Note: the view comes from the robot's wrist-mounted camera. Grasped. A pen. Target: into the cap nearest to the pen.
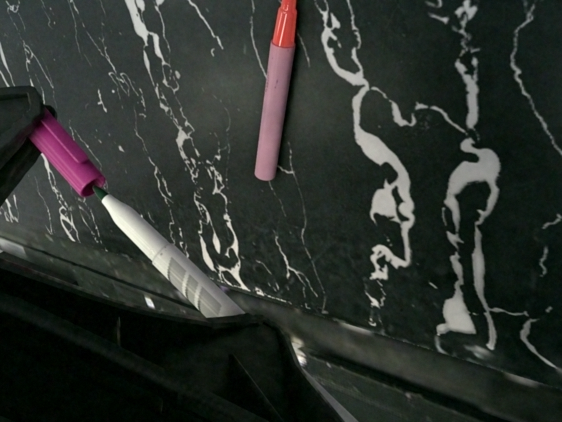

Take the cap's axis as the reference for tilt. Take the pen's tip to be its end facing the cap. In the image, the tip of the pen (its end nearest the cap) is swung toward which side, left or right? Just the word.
left
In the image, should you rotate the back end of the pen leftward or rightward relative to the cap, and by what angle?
Leftward, 3.9°
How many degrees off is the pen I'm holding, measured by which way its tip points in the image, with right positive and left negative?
-3.9°
